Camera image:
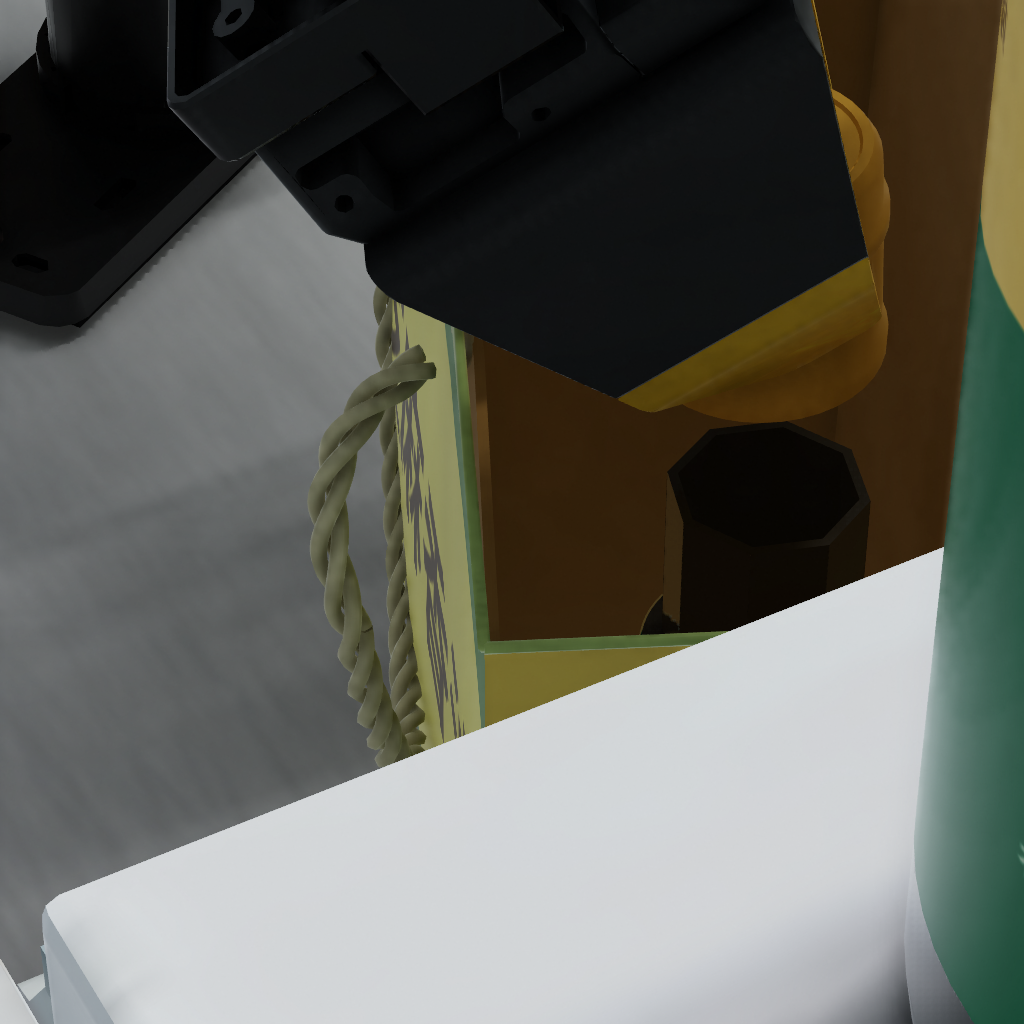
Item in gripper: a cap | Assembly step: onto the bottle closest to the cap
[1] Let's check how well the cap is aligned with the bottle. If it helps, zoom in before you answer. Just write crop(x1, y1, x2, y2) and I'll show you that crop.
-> crop(520, 260, 950, 690)
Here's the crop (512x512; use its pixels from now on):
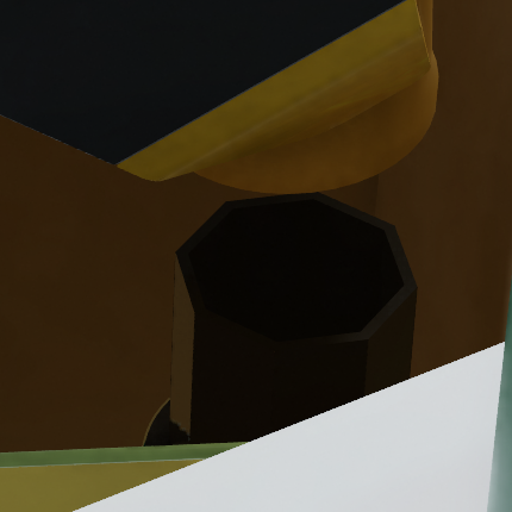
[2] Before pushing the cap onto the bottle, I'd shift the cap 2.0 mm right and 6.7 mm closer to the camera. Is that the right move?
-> No. Tilt the cap's back end 3 degrees right, pivoting on its leading end. Then make that move, and guide it straight on.
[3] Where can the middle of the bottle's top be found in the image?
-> (296, 269)
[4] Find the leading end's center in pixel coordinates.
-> (289, 97)
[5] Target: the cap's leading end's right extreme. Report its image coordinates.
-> (437, 99)
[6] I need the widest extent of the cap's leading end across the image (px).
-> 295 px
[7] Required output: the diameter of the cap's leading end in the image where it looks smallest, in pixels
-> 189 px
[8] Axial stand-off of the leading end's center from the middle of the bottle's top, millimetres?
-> 20.3 mm
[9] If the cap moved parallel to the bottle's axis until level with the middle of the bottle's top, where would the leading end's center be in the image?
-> (281, 230)
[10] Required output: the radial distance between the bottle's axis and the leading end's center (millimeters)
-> 7.0 mm
